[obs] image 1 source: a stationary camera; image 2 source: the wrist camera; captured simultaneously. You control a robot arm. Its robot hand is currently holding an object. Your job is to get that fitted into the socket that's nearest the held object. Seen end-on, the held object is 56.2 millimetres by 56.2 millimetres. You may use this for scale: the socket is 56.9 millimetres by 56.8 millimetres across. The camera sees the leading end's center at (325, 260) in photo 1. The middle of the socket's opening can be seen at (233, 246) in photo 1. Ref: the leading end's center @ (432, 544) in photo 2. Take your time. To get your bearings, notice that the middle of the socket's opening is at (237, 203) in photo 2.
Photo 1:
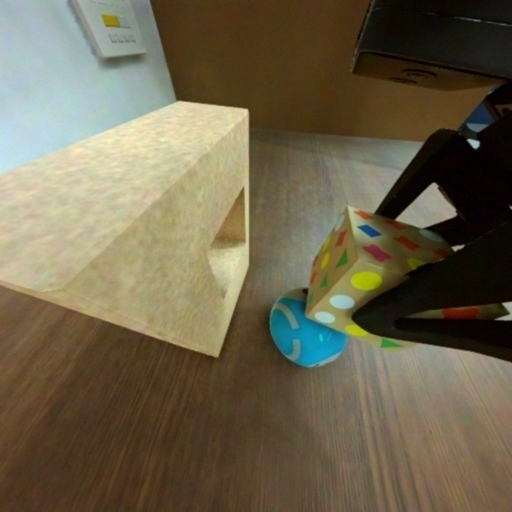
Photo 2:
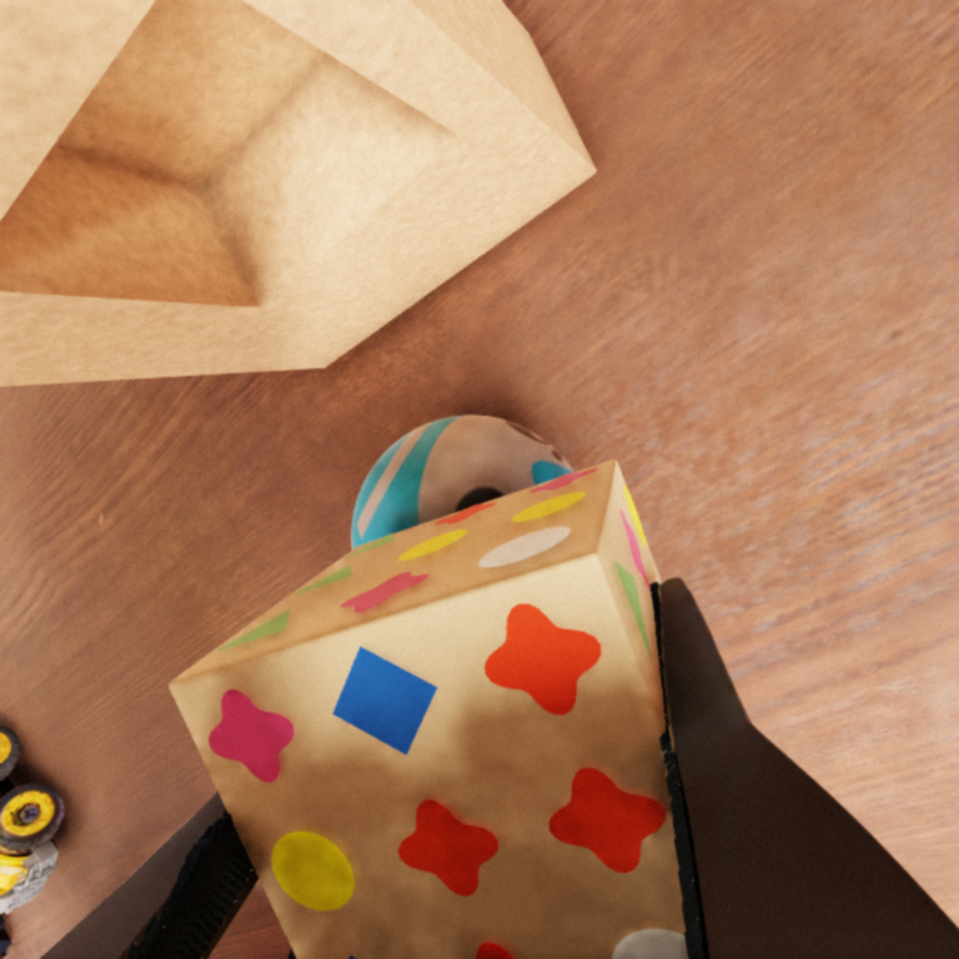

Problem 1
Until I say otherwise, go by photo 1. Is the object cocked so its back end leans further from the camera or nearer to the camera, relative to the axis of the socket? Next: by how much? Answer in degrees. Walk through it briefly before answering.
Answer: If it were straight, the object would be seen about 107° from end-on
It's seen about 105° from end-on
Its back end leans 107 - 105 = 2° nearer to the camera, so its leading end points further from the camera
=> nearer, 2 deg

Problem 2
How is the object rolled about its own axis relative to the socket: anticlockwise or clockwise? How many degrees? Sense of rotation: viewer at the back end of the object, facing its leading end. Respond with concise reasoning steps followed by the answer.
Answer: Across its leading end, its midline runs from (308, 284) to (349, 225)
Matched to the socket, that would run from (309, 279) to (350, 230)
So it's rolled about 11° clockwise
=> clockwise, 11 deg

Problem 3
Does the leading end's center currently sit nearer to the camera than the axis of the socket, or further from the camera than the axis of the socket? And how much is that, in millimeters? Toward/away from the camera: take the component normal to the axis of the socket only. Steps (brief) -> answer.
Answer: Photo 1: leading end at (325, 260), socket at (233, 246)
Photo 2: leading end at (432, 544), socket at (237, 203)
Let g be the gap along the axis, d the offset away from photo 1's camera, and s the offset downward in photo 1
s ≈ -3.8 mm
In photo 1 it looks 59.6 mm out along the axis: 0.96 g + 0.27 d = 59.6
In photo 2 it looks 4.1 mm across the axis (right is positive): 0.97 d - 0.25 s = 4.1
Solving: g = 61.2 mm, d = 3.2 mm
=> further, 3.2 mm

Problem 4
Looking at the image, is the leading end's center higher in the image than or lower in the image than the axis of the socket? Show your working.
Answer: Leading end at (325, 260), socket at (233, 246)
Gap along the axis ≈ 61.0 mm
Pushed straight in, it lands at (235, 241)
Its miss has a component of 5.5 px toward the top of the picture
Scale that way ≈ 1.46 px/mm
Offset = 5.5 / 1.46 = 3.8 mm
=> higher
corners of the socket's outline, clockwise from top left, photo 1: (244, 184), (245, 242), (223, 300), (205, 253)
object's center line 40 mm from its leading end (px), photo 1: (389, 283)
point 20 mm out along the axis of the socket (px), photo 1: (262, 252)
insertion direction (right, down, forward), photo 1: [-0.97, -0.22, 0.12]
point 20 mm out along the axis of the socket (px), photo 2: (292, 318)
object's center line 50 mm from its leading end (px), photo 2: (549, 832)
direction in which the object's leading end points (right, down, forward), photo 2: [-0.36, -0.93, -0.10]
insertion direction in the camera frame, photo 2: [-0.44, -0.90, 0.02]
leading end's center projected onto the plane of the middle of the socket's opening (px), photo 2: (257, 184)

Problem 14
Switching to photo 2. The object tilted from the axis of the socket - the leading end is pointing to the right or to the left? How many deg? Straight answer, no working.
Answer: right, 4 deg

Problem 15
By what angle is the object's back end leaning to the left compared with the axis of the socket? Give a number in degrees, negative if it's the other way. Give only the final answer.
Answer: +4

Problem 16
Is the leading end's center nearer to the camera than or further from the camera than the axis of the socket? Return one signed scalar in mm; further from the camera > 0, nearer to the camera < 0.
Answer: -2.8

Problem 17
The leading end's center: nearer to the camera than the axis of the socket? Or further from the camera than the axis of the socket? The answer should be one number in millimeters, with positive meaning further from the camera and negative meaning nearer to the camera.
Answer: -2.8
